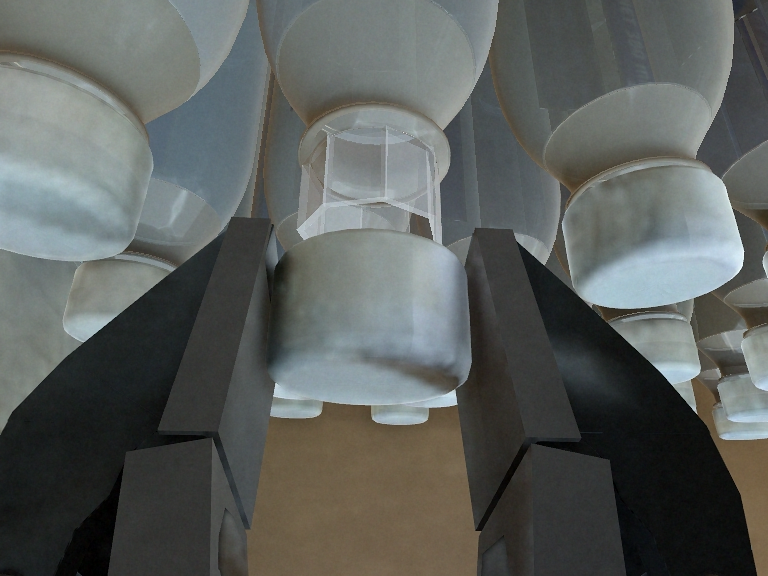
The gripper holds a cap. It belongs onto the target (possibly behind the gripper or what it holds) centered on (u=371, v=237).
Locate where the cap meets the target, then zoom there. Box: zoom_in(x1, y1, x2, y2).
zoom_in(200, 70, 530, 400)
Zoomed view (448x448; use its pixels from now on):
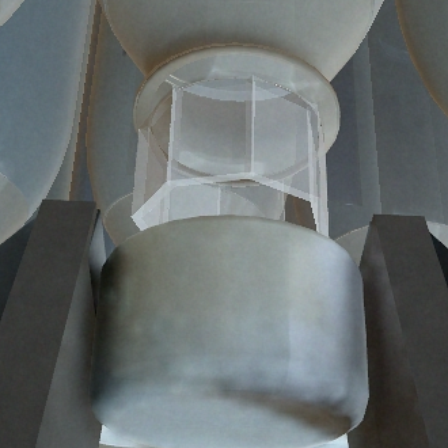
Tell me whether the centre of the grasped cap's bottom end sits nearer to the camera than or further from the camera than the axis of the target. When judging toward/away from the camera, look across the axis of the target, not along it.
Nearer
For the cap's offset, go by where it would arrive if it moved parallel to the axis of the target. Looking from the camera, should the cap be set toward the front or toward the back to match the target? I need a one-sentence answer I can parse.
It should be set toward the back.
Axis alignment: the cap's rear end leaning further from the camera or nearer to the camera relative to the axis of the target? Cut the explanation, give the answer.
Nearer
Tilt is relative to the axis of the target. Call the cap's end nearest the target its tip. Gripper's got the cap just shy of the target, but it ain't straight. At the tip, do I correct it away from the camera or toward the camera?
Toward
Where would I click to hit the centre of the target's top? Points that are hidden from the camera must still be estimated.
x=232, y=227
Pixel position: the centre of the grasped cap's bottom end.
x=231, y=284
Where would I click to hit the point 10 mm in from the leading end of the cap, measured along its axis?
x=230, y=358
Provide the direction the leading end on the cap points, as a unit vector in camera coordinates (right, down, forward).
[0.01, -0.90, 0.44]
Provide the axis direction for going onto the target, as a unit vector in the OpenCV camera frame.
[0.01, -0.92, 0.40]
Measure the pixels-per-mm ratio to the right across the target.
7.4
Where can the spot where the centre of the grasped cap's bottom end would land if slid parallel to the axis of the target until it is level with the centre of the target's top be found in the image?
x=233, y=217
